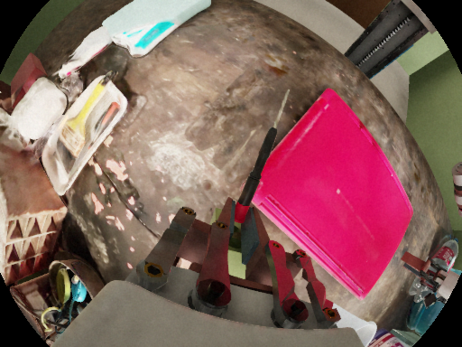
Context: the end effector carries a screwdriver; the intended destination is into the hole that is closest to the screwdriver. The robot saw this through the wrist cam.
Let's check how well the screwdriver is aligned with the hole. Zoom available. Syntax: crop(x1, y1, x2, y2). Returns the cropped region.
crop(180, 160, 280, 260)
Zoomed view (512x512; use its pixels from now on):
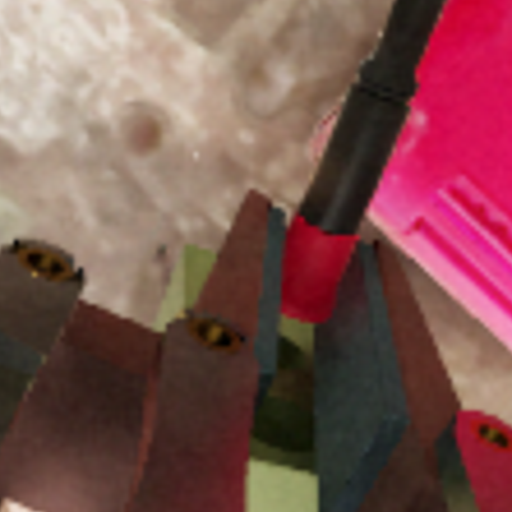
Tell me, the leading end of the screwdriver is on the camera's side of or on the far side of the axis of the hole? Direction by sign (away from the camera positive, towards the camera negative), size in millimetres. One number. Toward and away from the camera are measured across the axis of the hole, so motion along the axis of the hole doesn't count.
-3.0
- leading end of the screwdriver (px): [291, 303]
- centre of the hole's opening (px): [264, 345]
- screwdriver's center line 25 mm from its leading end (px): [348, 173]
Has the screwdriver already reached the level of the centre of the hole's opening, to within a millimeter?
no
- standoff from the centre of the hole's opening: 10.8 mm
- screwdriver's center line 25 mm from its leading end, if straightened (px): [345, 172]
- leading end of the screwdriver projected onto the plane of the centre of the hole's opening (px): [270, 355]
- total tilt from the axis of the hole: 1°
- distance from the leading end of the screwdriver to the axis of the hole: 3.4 mm
